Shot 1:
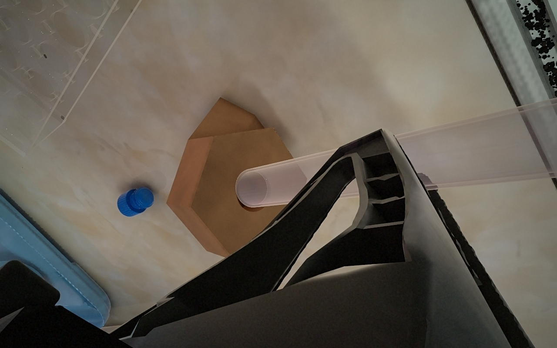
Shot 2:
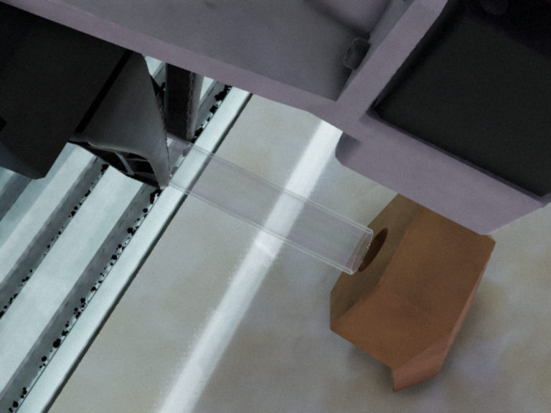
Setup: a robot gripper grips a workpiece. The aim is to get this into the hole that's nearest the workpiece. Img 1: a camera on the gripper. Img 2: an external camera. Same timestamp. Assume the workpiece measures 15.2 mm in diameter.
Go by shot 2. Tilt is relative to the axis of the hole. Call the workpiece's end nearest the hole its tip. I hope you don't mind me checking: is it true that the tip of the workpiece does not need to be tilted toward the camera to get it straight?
Yes
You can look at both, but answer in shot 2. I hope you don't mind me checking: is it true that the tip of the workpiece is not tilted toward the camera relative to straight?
No
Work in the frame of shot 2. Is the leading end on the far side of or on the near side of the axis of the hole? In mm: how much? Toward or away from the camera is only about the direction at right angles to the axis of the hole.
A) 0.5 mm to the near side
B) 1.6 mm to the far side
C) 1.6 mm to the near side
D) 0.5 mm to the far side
C
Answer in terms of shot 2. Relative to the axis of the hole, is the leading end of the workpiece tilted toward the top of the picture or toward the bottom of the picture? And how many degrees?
7 deg up
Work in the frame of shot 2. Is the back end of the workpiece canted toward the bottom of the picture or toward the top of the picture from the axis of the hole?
Down
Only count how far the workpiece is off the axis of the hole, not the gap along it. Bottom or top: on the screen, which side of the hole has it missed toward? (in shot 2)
bottom
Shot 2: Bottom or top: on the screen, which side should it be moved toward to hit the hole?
top
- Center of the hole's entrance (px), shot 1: (254,191)
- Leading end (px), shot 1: (252,188)
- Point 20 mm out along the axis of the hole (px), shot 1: (283,193)
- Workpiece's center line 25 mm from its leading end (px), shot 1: (288,182)
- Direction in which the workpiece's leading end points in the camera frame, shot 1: [-0.55, 0.11, 0.83]
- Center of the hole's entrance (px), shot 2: (372,249)
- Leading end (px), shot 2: (361,252)
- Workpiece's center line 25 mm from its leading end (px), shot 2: (288,216)
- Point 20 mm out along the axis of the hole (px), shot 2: (318,215)
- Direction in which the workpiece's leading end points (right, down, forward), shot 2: [0.90, 0.44, 0.03]
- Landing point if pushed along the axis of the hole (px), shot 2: (369,257)
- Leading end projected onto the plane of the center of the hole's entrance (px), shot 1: (248,187)
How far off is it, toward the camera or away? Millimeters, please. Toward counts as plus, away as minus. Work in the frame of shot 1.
+2.7 mm
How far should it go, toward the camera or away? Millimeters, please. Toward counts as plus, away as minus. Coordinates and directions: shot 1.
-2.7 mm
